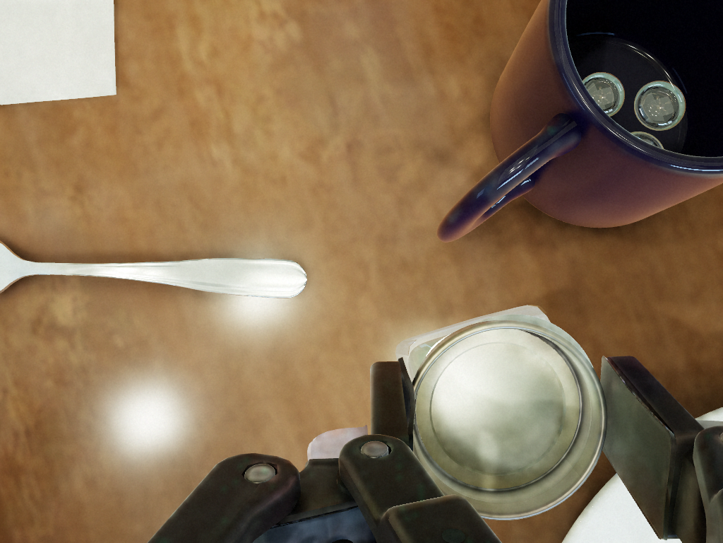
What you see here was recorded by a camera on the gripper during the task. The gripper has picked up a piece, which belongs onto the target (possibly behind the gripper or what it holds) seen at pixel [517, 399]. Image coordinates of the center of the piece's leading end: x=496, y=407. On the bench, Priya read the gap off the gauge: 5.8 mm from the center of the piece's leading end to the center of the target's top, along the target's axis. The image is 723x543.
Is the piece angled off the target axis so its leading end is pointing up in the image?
Yes
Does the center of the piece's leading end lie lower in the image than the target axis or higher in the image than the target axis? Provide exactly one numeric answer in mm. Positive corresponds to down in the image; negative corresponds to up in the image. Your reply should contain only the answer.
1.4
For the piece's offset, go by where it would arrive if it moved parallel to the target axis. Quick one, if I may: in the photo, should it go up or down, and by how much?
Up, 1.4 mm
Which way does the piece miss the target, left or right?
left
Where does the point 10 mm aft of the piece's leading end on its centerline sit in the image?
x=505, y=420
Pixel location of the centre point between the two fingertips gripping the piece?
x=498, y=395
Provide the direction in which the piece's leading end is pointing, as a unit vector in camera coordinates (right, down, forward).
[-0.01, -0.10, 0.99]
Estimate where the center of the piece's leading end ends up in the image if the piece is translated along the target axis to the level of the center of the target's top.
x=492, y=405
